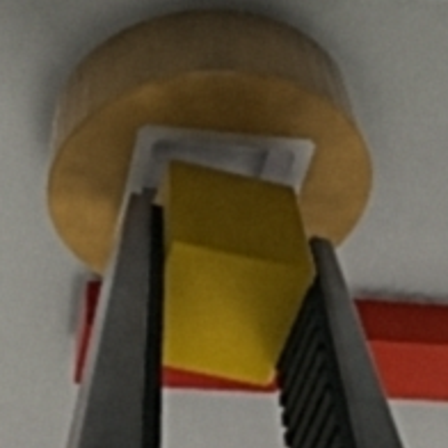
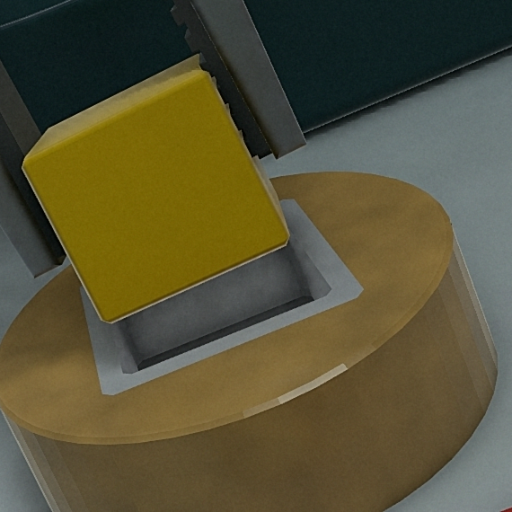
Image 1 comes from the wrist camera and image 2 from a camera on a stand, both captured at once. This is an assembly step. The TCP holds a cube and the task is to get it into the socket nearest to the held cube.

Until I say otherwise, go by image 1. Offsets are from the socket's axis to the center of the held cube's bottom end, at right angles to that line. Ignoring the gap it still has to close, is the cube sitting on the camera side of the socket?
No

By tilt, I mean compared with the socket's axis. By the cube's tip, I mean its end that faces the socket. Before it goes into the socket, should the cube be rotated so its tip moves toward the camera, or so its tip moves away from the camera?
It should be rotated so its tip moves toward the camera.

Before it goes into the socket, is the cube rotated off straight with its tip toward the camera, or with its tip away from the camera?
It's rotated with its tip away from the camera.

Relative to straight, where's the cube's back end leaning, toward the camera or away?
It's leaning toward the camera.

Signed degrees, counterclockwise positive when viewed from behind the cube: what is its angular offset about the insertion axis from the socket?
-6

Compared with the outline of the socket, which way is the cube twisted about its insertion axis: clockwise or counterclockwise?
It's twisted clockwise.

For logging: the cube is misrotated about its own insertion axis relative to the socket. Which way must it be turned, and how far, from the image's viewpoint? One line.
counterclockwise 6 degrees
